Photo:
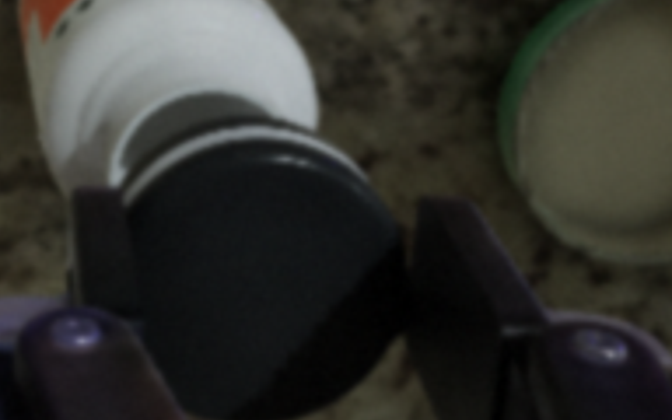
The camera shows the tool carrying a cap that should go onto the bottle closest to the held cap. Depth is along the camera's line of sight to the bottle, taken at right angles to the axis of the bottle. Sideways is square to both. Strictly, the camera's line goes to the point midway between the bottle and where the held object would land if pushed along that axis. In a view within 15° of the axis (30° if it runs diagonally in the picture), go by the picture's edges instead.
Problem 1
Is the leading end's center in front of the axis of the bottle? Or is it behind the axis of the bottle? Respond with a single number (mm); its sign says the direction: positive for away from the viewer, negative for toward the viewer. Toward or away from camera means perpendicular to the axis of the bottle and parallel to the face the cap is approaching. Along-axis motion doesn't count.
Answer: -2
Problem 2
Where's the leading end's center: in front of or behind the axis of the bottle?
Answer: in front
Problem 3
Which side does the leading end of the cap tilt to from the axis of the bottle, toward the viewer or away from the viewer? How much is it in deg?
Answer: away, 4°
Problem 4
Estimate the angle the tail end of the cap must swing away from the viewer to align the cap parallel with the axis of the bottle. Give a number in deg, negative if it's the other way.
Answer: 4
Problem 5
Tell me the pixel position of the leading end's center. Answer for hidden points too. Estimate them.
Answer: (239, 249)
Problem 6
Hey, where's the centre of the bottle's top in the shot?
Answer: (206, 175)
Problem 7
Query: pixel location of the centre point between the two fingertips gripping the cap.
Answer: (253, 257)
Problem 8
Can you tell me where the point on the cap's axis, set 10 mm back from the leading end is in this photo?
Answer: (253, 281)
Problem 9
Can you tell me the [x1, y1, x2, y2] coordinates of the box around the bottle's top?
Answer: [109, 84, 301, 263]
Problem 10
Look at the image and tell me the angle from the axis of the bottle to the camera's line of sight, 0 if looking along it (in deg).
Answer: 27°
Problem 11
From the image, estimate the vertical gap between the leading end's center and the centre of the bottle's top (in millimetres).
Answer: 29 mm
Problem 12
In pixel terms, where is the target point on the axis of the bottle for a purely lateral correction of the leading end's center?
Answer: (245, 260)
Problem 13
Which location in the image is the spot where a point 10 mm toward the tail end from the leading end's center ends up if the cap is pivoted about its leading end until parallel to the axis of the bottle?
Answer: (256, 285)
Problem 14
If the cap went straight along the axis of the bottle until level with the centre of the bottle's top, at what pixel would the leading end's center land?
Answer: (200, 166)
